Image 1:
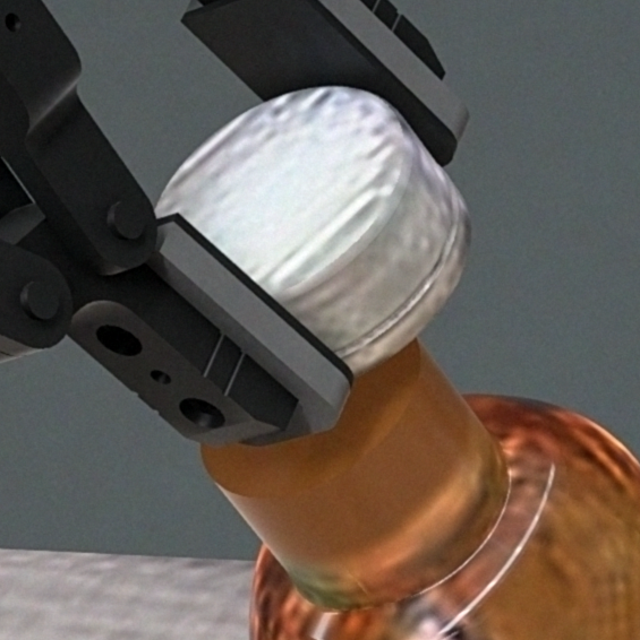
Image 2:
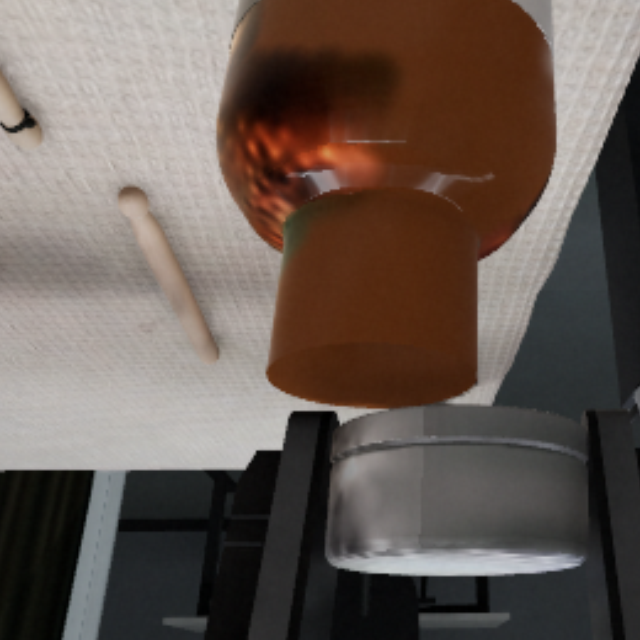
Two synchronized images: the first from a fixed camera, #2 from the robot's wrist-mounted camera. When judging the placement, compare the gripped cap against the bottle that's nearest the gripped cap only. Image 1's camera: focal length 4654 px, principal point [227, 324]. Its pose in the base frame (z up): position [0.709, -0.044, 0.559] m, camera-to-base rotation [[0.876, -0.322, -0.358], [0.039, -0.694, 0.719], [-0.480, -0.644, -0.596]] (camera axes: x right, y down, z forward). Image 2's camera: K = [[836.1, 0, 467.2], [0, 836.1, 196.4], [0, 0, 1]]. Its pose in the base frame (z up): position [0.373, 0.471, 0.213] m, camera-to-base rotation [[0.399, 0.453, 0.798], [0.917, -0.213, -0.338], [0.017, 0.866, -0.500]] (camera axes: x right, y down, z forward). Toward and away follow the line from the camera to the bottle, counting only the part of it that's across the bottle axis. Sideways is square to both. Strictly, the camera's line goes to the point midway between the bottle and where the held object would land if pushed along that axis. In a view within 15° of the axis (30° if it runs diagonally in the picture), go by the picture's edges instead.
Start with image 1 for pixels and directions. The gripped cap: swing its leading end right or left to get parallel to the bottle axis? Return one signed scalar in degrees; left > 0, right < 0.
0
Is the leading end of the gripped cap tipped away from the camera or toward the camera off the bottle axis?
Away
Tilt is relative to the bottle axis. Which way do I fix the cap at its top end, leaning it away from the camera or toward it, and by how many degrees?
Away from the camera, 2°
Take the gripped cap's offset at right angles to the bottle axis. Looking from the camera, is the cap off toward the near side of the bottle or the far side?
Far side
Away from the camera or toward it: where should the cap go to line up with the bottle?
Toward it
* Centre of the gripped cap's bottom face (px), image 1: [337, 279]
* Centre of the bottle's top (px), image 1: [309, 400]
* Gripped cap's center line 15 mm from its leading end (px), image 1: [287, 208]
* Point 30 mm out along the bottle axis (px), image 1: [203, 256]
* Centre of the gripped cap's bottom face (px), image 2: [460, 436]
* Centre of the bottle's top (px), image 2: [372, 379]
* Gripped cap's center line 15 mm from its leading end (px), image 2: [460, 536]
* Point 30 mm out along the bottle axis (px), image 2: [364, 581]
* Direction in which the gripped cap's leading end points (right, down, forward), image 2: [0.00, -0.88, 0.48]
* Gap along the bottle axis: 0.9 cm
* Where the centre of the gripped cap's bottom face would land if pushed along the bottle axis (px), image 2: [459, 383]
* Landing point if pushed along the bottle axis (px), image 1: [366, 320]
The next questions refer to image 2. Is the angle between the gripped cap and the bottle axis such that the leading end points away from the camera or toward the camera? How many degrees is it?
Toward, 1°
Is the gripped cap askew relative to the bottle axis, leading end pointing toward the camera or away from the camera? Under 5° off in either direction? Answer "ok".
ok
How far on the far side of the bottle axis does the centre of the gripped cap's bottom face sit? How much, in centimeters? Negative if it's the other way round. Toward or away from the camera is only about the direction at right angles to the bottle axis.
0.2
